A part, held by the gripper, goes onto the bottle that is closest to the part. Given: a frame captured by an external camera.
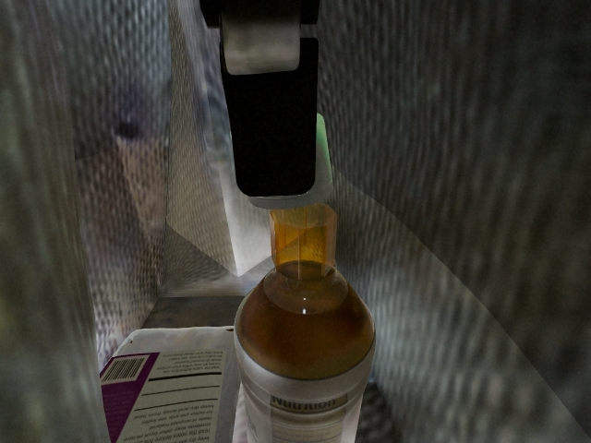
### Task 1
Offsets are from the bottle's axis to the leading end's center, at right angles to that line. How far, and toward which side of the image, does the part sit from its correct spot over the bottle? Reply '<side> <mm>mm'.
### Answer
left 4.5mm

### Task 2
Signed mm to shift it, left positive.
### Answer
-4.5 mm

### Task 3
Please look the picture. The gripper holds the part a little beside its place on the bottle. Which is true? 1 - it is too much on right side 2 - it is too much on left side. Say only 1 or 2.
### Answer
2

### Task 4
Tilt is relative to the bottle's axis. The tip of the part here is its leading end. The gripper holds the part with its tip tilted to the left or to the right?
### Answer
The tip is tilted to the right.
